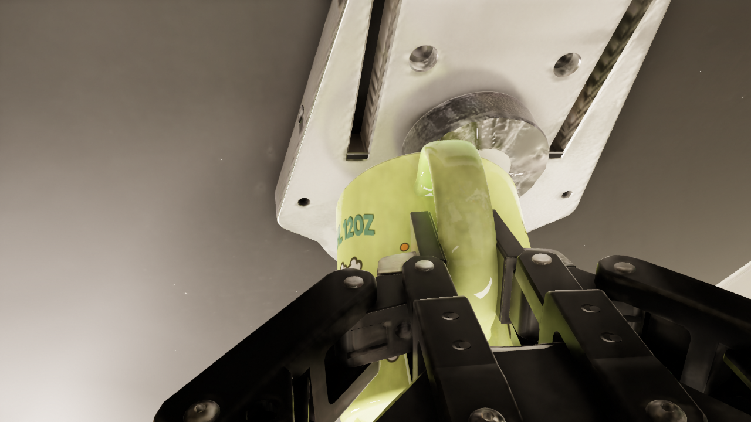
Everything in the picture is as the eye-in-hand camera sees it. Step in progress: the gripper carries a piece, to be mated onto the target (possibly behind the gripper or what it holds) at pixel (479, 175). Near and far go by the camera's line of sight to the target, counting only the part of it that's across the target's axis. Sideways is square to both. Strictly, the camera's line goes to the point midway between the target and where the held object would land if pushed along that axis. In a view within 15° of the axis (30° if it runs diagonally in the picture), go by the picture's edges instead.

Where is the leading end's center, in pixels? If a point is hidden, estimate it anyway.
(425, 208)

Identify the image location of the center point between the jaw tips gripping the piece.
(451, 237)

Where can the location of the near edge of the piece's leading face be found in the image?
(398, 154)

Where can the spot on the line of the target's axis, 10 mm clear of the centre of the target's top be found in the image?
(485, 190)

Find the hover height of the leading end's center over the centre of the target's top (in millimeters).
11 mm

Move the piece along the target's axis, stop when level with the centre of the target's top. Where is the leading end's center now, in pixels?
(419, 191)

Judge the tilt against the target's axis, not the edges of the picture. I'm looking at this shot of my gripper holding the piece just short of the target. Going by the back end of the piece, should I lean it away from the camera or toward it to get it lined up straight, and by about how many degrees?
Toward the camera, 2°

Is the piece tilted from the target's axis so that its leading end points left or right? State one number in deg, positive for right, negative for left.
9

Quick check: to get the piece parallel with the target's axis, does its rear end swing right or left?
right

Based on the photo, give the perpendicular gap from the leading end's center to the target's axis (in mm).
30 mm
